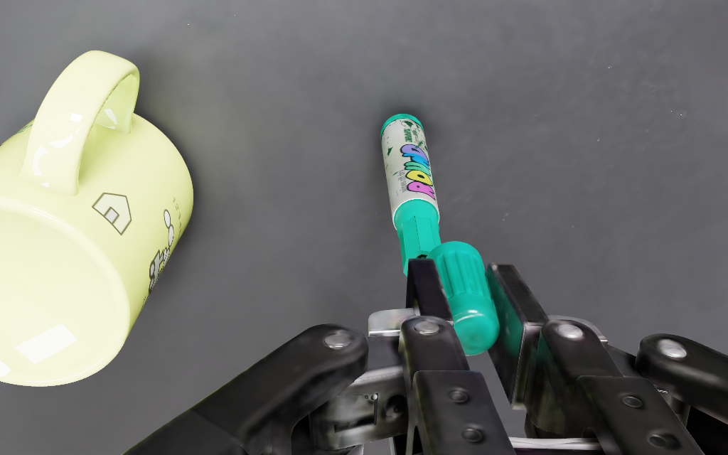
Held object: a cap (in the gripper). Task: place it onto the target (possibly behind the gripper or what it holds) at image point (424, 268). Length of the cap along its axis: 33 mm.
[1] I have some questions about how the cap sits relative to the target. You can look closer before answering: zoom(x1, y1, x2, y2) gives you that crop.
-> zoom(340, 180, 530, 370)
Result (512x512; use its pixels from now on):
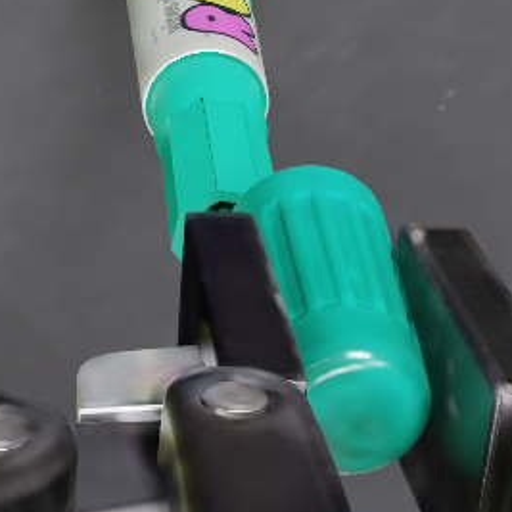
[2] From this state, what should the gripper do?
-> Tilt the cap's rear end 3° away from the camera, pivoting on its leading end. Shift the cap 8 mm left and 4 mm away from the camera. Then push it straight on.
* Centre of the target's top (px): (227, 237)
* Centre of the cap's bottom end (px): (303, 235)
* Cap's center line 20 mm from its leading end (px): (331, 340)
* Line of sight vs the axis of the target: 34°
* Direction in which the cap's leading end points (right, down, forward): [0.00, -0.45, 0.89]
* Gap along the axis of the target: 7 mm
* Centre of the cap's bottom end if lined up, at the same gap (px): (234, 275)
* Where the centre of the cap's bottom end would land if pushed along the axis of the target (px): (294, 198)
